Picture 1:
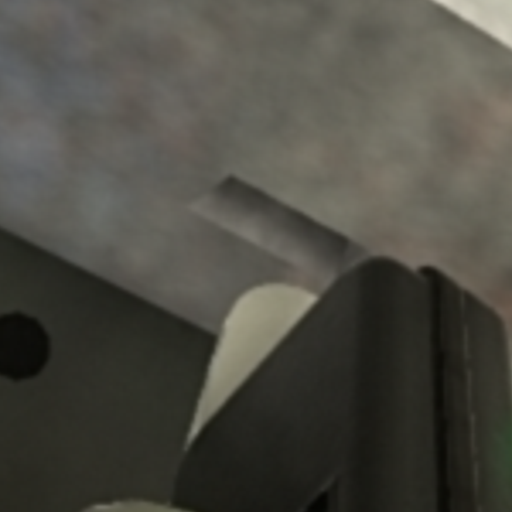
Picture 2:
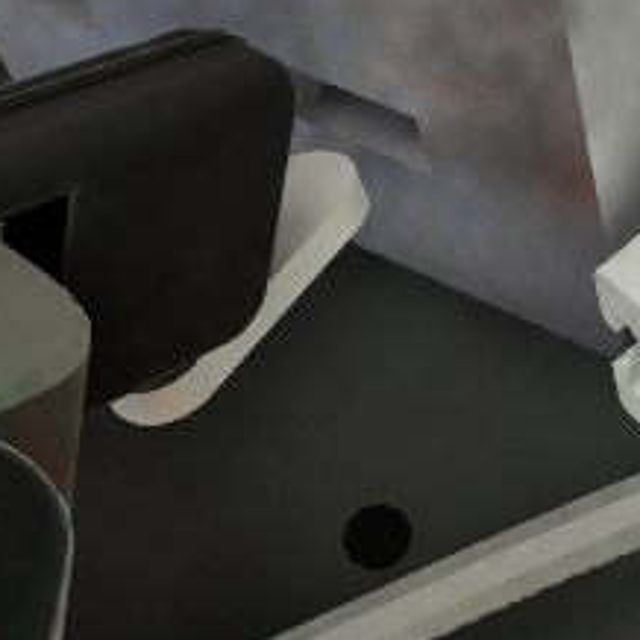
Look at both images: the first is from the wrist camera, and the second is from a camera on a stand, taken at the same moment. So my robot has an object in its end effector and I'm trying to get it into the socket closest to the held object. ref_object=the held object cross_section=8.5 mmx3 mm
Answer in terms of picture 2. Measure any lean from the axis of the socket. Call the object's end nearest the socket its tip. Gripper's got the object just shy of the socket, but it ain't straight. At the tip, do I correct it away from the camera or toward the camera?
Toward
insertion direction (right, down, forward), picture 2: [0.54, -0.72, 0.44]
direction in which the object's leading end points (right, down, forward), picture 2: [0.58, -0.60, 0.55]

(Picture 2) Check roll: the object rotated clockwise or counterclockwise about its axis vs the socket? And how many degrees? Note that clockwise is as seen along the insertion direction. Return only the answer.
counterclockwise, 15 degrees

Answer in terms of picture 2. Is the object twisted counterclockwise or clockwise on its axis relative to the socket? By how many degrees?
counterclockwise, 15 degrees
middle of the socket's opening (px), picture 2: [354, 118]
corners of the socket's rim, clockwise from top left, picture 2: [276, 62], [415, 117], [432, 174], [298, 119]
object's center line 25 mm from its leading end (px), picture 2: [126, 400]
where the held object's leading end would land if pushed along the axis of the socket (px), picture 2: [374, 121]
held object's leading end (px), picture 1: [295, 299]
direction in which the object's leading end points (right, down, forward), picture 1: [0.19, -0.78, 0.60]
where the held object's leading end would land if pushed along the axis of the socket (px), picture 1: [313, 242]
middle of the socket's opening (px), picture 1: [285, 233]

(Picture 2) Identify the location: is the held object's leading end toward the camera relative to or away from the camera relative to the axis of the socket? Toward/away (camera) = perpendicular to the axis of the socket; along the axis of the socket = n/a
toward

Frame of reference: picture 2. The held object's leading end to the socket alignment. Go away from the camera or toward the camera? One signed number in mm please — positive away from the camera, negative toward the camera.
2
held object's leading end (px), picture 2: [340, 167]
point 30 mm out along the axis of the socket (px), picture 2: [125, 431]
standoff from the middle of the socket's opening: 5 mm

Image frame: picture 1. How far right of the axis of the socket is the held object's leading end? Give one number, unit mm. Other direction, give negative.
2

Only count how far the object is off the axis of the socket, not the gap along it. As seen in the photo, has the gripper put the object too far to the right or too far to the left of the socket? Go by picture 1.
It has put it too far to the right.
